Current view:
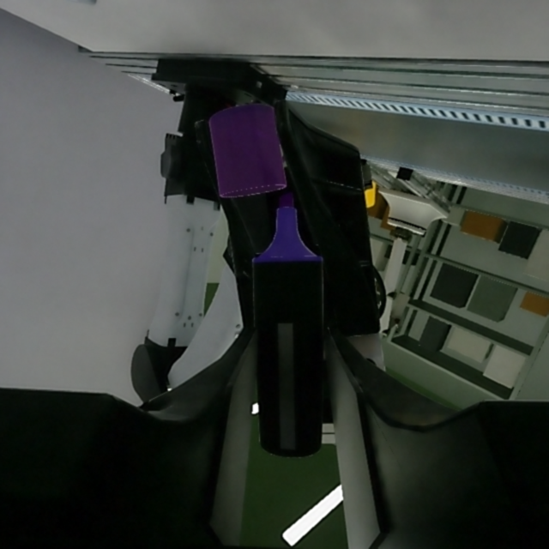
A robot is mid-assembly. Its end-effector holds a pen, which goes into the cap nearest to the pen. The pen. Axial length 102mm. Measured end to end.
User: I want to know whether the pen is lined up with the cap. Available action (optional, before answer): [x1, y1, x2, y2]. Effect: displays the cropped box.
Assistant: [170, 80, 390, 300]
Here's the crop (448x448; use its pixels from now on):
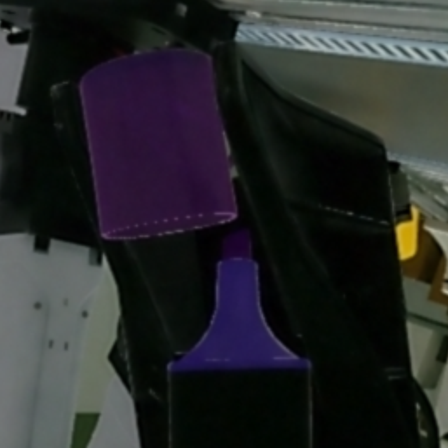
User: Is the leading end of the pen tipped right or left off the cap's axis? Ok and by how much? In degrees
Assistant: 7° right
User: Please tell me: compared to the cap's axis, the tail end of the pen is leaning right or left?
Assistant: left
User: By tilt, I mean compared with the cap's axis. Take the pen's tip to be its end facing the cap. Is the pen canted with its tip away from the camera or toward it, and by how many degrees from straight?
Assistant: Tip away from the camera, 5°
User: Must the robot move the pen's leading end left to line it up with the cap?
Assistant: yes
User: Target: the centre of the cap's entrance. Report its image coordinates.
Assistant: [169, 226]
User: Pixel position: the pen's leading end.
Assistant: [237, 228]
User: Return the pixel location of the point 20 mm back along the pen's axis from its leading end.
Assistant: [238, 331]
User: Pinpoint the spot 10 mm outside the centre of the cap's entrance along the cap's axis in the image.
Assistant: [177, 277]
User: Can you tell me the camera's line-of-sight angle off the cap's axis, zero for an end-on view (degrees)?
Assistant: 81
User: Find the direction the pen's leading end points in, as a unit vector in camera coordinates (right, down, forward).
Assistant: [-0.02, -1.00, 0.02]
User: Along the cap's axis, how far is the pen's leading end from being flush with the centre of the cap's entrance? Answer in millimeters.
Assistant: 2.5 mm
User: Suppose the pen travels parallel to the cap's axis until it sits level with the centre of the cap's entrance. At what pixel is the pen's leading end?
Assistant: [235, 215]
